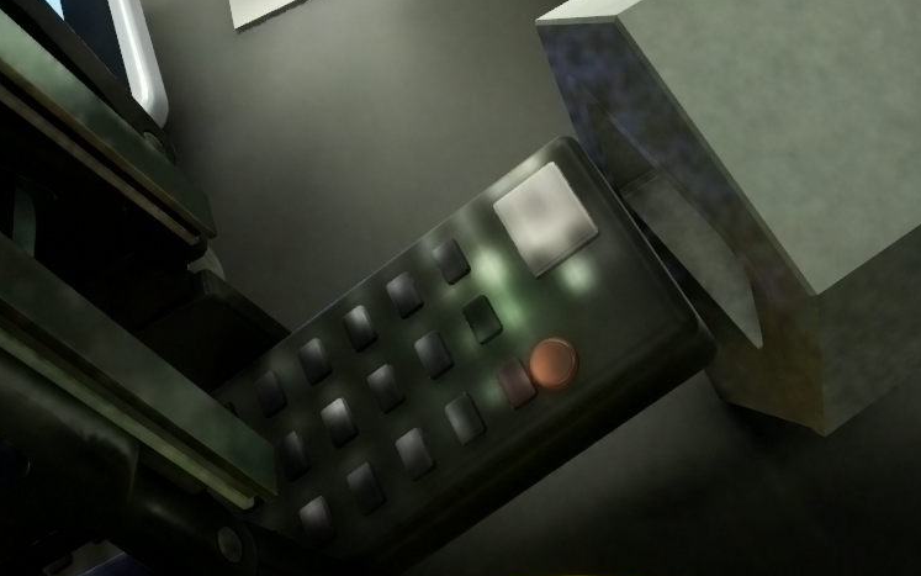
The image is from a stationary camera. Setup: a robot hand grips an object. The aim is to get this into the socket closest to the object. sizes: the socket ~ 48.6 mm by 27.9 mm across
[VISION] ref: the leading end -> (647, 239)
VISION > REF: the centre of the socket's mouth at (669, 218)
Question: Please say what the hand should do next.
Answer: Swing the object's rear end 2 degrees up in the image and 14 degrees toward the camera, pivoting on its leading end. Turn it 12 degrees counterclockwise, as seen from its rear end. Move the object 7 mm toward the camera. Then slide it straight in.

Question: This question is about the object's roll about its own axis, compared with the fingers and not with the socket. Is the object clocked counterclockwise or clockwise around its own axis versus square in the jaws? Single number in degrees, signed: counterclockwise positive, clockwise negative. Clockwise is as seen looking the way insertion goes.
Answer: -12
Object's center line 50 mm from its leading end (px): (426, 394)
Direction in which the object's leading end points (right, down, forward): [0.81, -0.58, -0.08]
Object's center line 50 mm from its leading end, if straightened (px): (405, 396)
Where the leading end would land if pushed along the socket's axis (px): (664, 228)
